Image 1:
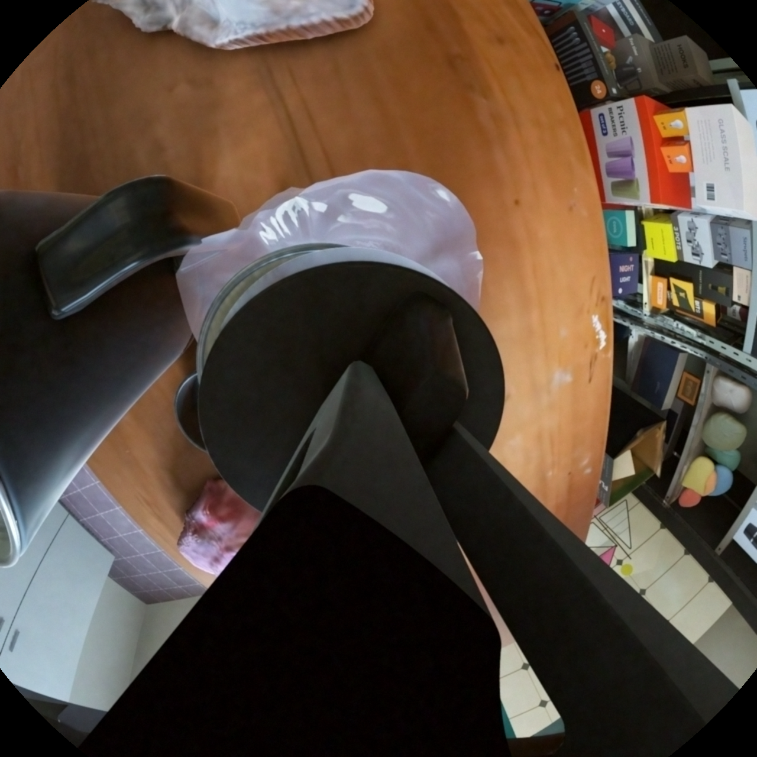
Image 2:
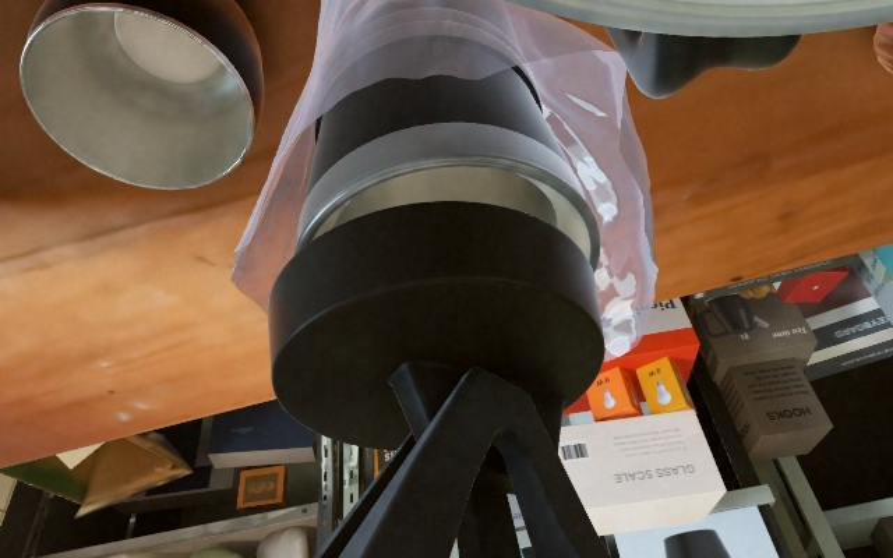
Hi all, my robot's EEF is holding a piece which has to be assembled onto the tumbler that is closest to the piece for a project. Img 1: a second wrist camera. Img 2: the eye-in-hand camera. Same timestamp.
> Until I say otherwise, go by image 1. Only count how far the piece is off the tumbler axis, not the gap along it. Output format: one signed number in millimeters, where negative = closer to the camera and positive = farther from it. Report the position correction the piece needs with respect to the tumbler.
-4.4
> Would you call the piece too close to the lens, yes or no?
No
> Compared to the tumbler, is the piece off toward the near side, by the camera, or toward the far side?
Toward the far side, 4.4 mm.
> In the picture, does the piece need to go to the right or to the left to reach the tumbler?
It needs to go to the left.
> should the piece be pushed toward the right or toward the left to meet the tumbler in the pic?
toward the left
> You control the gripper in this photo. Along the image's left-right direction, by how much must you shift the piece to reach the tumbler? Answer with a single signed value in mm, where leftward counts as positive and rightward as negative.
+7.2 mm
